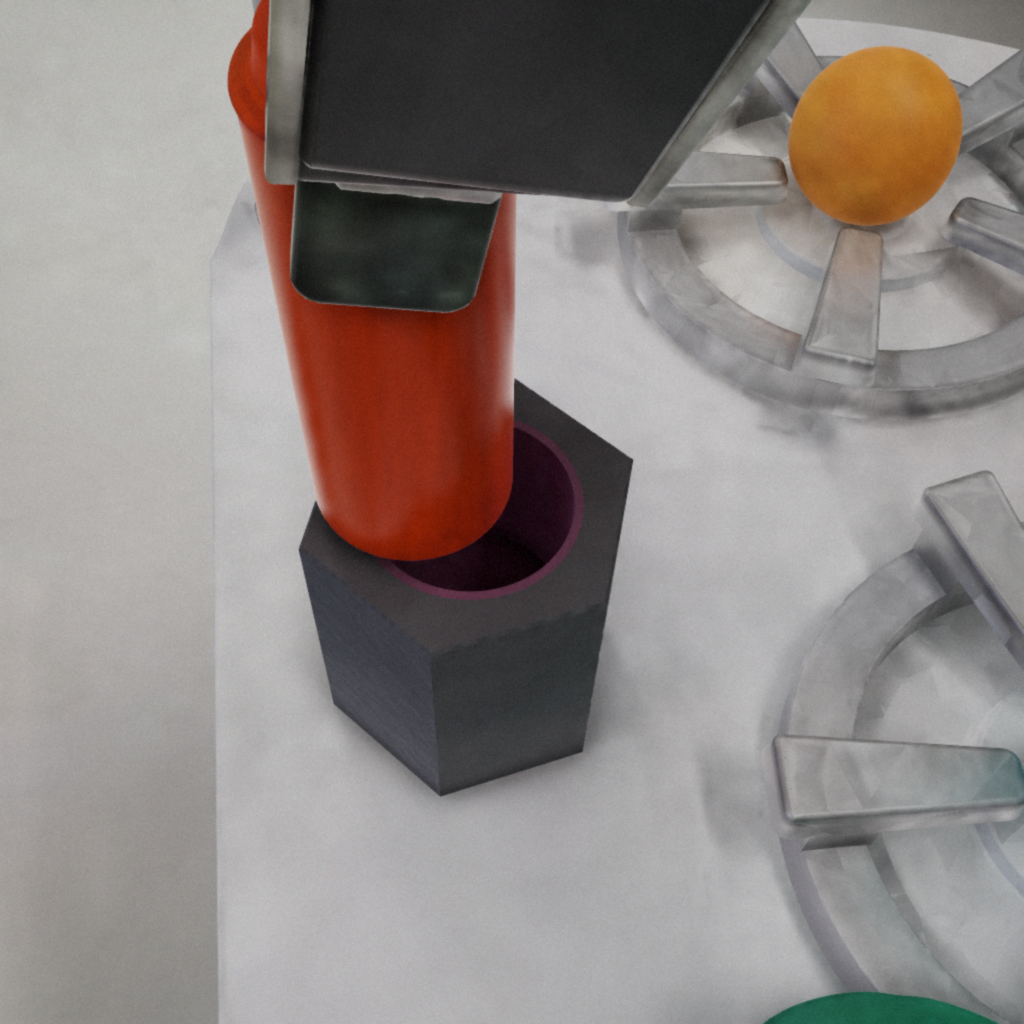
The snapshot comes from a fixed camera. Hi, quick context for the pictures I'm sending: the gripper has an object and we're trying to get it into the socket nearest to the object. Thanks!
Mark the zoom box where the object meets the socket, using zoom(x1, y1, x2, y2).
zoom(180, 200, 730, 750)
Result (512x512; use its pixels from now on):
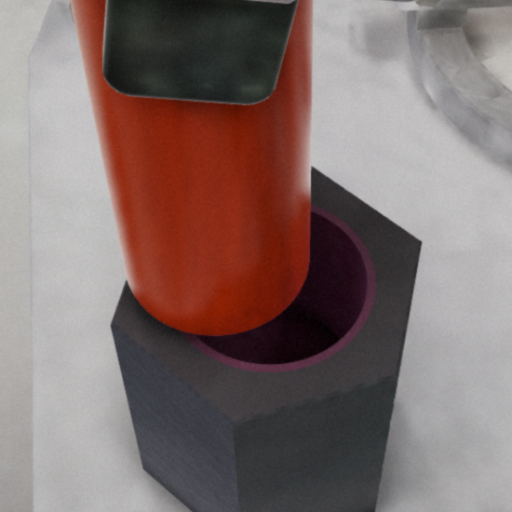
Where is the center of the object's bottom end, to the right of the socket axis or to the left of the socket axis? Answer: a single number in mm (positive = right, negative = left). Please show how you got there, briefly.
Lower end at x=217, y=259, socket at x=270, y=280
Gap along the axis ≈ 2.7 mm
Pushed straight in, it lands at x=218, y=267
Its miss has a component of 51.5 px left
Scale that way ≈ 5.27 px/mm
Offset = 51.5 / 5.27 = 9.8 mm
Answer: -9.8
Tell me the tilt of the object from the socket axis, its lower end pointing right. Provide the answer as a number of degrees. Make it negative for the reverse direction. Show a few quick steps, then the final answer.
Lower end at x=217, y=259
30 mm back along its center line: x=208, y=155
If it were straight, that would be at x=209, y=155
The difference has a component of 1.7 px left
At about 6.0 px/mm, that's 1.7 / 6.0 = 0.3 mm
Its upper end leans asin(0.3 / 30) = 1° that way, so its lower end points right
Answer: 1
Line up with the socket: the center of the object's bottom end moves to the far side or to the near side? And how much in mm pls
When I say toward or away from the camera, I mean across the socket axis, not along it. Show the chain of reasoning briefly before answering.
Lower end at x=217, y=259, socket at x=270, y=280
Gap along the axis ≈ 2.7 mm
Pushed straight in, it lands at x=218, y=267
Its miss has a component of 14.8 px to the far side
Scale that way ≈ 4.33 px/mm
Offset = 14.8 / 4.33 = 3.4 mm
Answer: Near side, 3.4 mm
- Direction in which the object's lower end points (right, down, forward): [-0.01, 0.56, 0.83]
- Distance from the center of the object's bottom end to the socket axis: 10.4 mm
